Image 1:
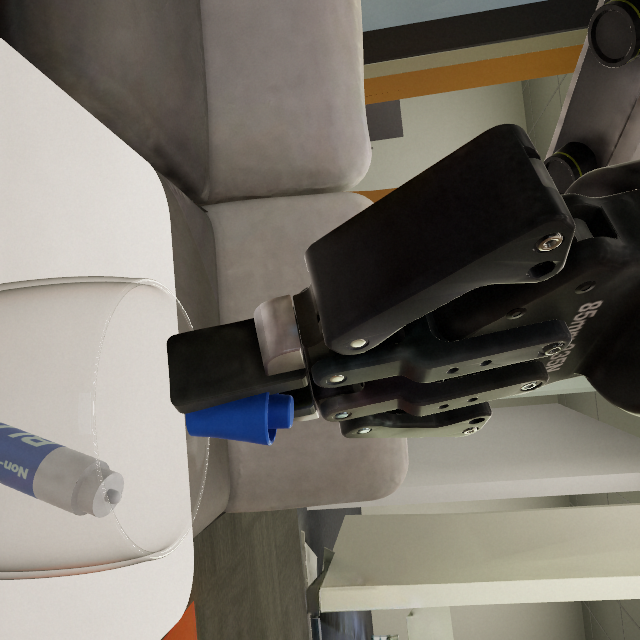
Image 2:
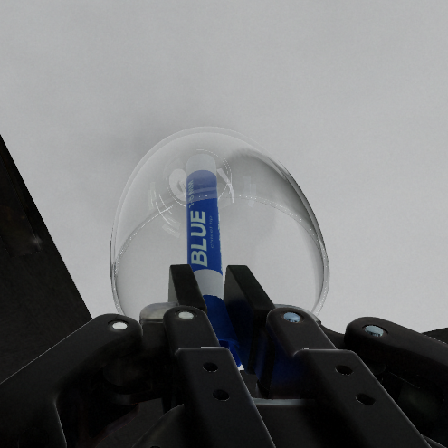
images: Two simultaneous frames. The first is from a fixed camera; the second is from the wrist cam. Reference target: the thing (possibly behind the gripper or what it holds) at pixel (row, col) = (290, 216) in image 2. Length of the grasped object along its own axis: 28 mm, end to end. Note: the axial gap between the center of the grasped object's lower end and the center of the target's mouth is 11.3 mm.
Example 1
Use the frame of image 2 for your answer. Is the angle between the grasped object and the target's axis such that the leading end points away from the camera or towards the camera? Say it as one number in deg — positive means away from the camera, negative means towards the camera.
-6
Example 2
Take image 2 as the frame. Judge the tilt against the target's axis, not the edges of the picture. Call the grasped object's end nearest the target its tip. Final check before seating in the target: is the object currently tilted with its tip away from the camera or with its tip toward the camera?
It is tilted with its tip 6° toward the camera.
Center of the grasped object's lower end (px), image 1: x=194, y=408
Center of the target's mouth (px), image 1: x=164, y=413
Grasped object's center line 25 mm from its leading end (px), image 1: x=280, y=411
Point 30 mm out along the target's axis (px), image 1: x=262, y=404
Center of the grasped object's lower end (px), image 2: x=204, y=310
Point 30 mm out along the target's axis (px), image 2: x=224, y=342
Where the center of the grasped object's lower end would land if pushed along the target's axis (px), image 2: x=202, y=293
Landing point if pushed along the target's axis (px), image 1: x=157, y=411
